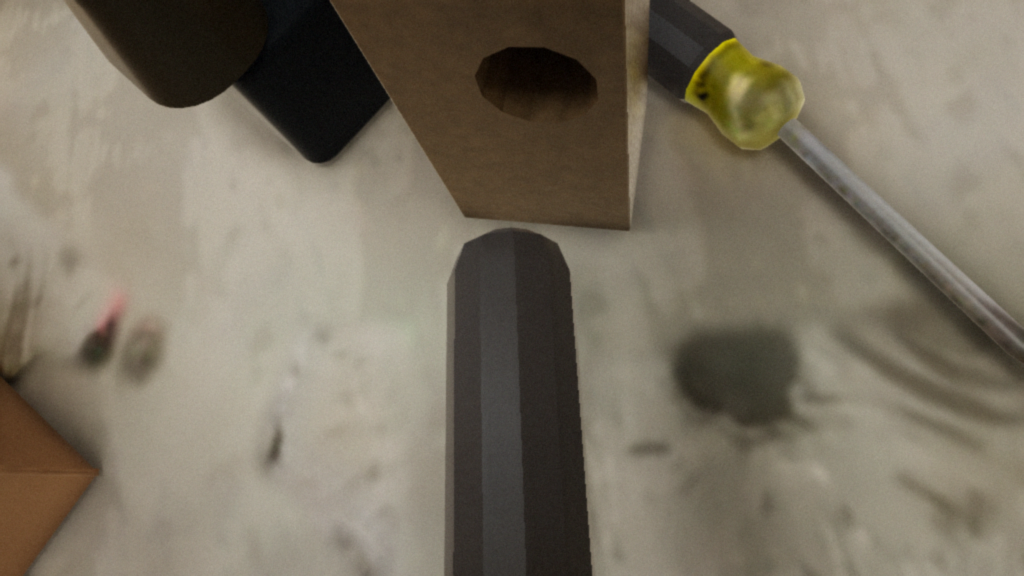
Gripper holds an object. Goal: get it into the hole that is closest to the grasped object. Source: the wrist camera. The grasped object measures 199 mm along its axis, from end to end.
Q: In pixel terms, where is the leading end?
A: (508, 241)

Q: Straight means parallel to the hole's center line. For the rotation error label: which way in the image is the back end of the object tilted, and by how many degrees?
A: Right, 12°

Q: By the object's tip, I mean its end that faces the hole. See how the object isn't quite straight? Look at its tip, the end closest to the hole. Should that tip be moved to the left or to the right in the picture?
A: Right

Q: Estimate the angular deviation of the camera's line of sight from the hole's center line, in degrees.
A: 55

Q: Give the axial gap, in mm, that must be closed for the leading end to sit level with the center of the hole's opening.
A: 32.0 mm

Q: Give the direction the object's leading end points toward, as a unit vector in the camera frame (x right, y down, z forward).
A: [-0.05, -0.92, 0.39]

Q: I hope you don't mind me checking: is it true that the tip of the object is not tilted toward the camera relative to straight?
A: Yes

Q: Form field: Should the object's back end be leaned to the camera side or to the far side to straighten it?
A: The back end should be leaned 7° to the far side.

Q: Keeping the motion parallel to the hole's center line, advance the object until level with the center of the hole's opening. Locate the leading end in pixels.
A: (534, 100)

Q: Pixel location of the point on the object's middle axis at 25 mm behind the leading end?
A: (514, 365)

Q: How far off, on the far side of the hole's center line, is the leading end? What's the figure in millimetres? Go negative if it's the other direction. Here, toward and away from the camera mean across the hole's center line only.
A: 4.5

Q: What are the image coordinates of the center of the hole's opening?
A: (536, 88)
